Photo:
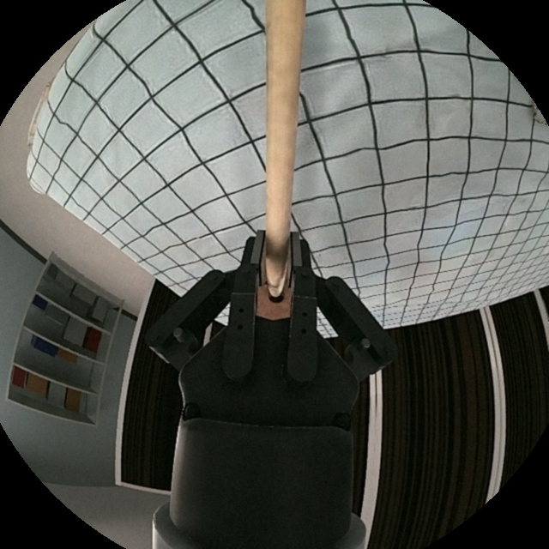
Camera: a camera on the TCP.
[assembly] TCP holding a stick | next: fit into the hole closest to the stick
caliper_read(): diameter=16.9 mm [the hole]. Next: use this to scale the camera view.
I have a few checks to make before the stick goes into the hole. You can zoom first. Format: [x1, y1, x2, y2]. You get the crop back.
[220, 230, 320, 330]
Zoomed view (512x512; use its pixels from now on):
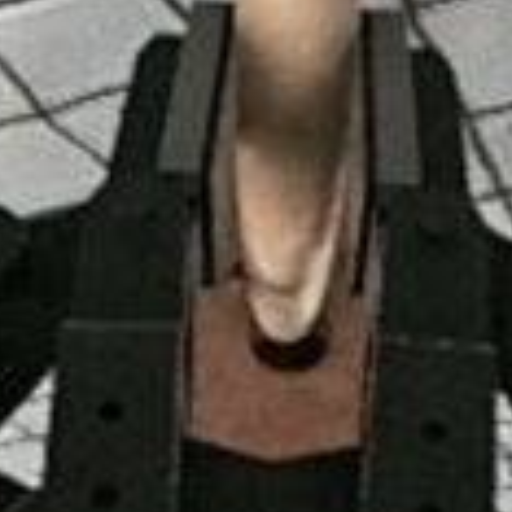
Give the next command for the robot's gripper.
Swing the stick's tail end 4 degrees toward the viewer, pivoting on its leading end. Move the stick 2.3 mm toward the viewer. Then slide it straight in.
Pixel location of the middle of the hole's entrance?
[289, 334]
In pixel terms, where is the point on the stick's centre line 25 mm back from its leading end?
[288, 244]
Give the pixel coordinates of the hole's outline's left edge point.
[246, 335]
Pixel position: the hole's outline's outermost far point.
[288, 296]
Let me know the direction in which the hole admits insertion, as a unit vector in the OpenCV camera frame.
[0.01, 0.54, 0.84]
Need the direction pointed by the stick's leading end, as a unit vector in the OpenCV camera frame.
[-0.02, 0.59, 0.80]
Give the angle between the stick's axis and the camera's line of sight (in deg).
32
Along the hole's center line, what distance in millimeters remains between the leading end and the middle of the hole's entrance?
2.4 mm
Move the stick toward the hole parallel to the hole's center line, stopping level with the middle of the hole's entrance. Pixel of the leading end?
[285, 324]
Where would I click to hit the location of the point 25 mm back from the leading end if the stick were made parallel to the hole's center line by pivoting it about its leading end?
[284, 252]
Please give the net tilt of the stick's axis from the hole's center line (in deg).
4
